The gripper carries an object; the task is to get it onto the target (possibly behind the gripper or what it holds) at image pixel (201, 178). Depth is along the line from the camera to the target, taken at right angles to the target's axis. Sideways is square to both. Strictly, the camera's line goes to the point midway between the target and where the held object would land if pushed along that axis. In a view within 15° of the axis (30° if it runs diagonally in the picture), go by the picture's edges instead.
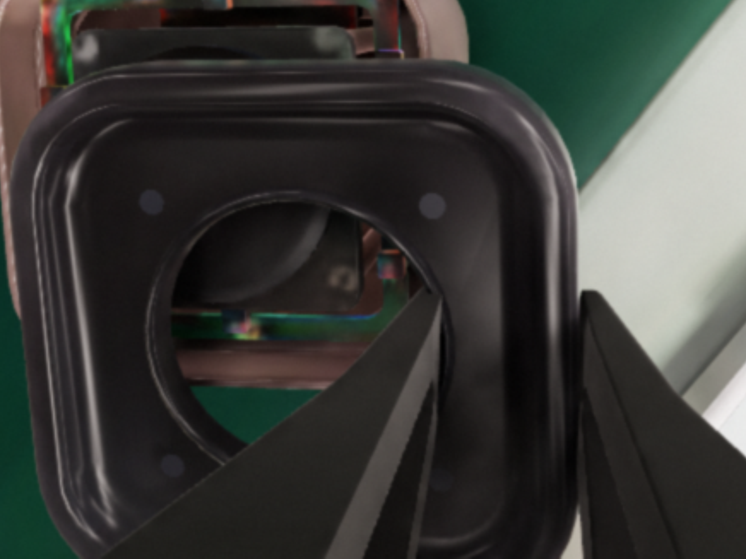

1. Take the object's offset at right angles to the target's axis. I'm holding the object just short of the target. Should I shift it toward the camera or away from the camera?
I should shift it away from the camera.
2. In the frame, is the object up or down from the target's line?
It's down from the line in the frame.
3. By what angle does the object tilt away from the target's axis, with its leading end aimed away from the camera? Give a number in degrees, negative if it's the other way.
-1.3
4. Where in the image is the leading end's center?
(307, 327)
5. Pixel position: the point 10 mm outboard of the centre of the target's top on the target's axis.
(168, 194)
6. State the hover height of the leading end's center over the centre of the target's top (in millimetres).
8 mm
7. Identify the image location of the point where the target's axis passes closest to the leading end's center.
(176, 190)
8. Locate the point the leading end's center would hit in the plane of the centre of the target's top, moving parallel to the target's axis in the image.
(324, 305)
